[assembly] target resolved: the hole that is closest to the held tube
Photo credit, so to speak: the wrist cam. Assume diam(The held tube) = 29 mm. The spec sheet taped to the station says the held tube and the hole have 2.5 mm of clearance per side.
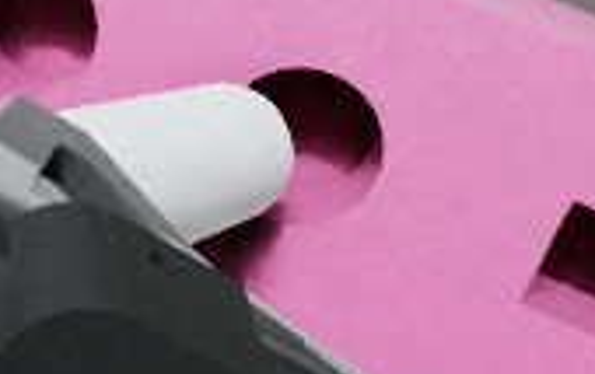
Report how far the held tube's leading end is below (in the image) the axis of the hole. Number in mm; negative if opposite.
0.0
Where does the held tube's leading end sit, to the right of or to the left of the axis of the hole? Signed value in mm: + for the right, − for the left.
-14.8
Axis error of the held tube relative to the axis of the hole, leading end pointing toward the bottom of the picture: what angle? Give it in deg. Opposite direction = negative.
3
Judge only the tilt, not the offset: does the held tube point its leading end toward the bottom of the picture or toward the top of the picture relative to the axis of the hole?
down
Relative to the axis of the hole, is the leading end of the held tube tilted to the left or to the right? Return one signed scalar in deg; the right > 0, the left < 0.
16
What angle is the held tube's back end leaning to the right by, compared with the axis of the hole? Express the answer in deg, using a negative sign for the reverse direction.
-16
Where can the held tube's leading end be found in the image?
[224, 152]
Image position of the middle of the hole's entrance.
[299, 146]
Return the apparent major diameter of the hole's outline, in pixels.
166
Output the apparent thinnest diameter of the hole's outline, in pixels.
156
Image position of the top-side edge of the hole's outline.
[303, 67]
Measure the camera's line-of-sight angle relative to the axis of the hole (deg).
11
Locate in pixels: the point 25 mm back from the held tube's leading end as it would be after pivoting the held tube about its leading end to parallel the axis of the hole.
[213, 177]
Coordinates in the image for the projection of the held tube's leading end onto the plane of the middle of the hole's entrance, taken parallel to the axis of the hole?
[228, 142]
